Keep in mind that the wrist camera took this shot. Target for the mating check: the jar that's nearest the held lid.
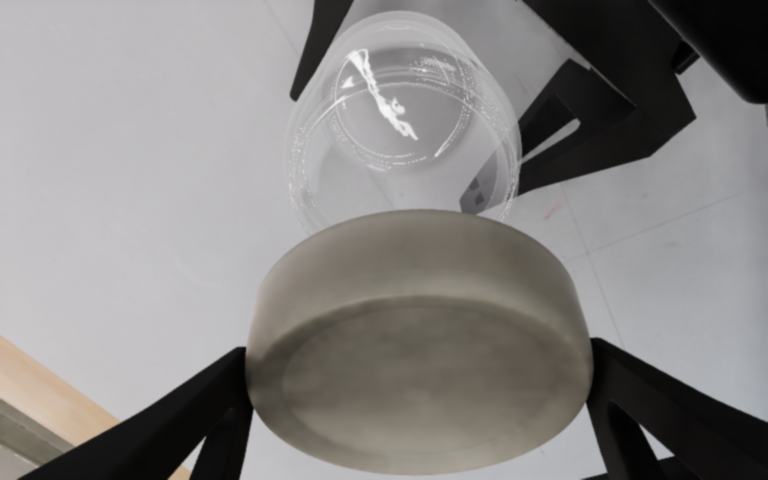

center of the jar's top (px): (402, 195)
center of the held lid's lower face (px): (413, 336)
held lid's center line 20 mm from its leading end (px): (417, 406)
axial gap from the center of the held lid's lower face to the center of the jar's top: 41.7 mm
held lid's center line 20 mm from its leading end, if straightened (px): (417, 399)
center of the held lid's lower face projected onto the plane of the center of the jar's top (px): (408, 247)
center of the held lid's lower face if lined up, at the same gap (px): (406, 275)

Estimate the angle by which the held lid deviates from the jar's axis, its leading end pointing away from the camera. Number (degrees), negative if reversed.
-7

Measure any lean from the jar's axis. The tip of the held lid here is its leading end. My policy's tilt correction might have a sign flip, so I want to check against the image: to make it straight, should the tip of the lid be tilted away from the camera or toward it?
The tip should be tilted away from the camera.

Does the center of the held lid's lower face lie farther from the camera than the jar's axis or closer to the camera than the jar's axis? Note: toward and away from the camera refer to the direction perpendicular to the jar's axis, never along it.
farther

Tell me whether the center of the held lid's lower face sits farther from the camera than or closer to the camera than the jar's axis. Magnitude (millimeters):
farther, 20.4 mm
